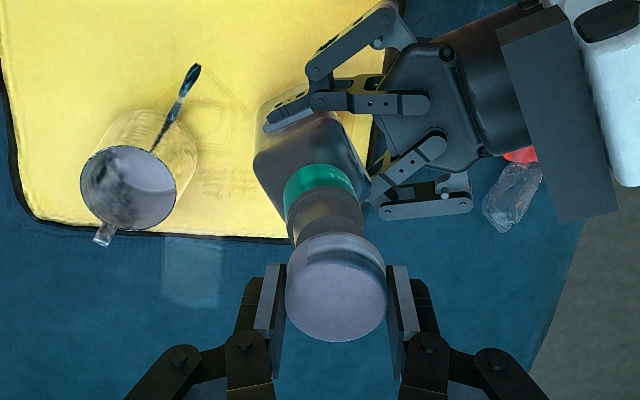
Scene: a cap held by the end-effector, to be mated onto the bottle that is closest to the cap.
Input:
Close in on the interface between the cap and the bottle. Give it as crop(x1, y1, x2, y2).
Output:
crop(240, 160, 390, 310)
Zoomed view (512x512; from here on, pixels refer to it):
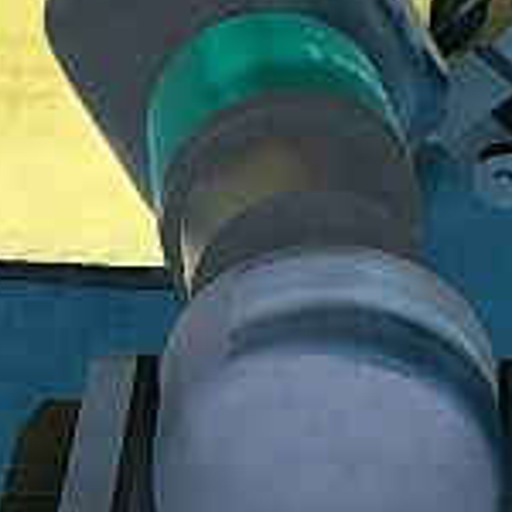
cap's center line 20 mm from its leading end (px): (327, 495)
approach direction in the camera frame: [-0.09, -0.42, 0.90]
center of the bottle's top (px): (311, 298)
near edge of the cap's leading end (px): (295, 243)
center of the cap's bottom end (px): (328, 381)
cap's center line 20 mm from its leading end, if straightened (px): (351, 483)
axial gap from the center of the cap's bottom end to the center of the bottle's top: 20.5 mm
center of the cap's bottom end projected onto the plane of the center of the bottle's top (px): (308, 294)
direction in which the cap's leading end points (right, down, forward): [0.03, -0.49, 0.87]
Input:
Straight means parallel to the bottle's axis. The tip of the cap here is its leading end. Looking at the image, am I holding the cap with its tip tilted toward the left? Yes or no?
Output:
No
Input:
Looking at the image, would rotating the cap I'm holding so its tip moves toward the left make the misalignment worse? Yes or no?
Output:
No
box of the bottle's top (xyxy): [189, 188, 432, 402]
